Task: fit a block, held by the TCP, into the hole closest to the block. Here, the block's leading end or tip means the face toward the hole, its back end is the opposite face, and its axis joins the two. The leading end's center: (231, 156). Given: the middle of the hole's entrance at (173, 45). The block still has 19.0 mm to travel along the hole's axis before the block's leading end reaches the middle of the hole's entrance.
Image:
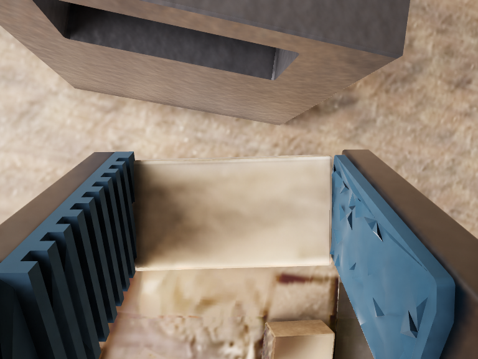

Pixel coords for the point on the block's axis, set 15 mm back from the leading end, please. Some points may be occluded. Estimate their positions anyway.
(233, 219)
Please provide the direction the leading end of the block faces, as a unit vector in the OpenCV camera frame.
[-0.03, -1.00, -0.08]
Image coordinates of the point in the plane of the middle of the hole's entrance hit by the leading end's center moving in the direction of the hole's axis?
(243, 77)
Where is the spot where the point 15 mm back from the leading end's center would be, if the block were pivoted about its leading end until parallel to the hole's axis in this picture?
(222, 220)
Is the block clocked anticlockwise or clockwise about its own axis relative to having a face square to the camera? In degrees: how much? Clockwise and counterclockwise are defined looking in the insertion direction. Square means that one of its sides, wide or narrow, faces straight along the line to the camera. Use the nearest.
1.7° anticlockwise
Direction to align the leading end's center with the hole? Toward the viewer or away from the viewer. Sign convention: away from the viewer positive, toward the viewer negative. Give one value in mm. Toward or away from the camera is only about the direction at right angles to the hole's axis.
-11.5
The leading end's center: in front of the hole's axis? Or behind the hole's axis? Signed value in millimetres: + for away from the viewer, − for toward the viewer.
11.5
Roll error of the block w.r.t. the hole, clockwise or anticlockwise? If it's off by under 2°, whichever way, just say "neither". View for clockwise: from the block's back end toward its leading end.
Anticlockwise
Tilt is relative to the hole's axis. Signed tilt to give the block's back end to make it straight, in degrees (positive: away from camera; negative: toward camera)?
-4.9°
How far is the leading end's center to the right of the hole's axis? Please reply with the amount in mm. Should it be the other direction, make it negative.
15.7
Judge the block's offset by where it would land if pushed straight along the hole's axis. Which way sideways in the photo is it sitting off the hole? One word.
right
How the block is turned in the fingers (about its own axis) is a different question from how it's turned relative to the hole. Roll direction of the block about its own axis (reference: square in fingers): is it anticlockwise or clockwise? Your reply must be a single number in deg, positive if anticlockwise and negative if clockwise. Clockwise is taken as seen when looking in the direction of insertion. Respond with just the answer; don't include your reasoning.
0.5
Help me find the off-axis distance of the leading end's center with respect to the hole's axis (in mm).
19.4
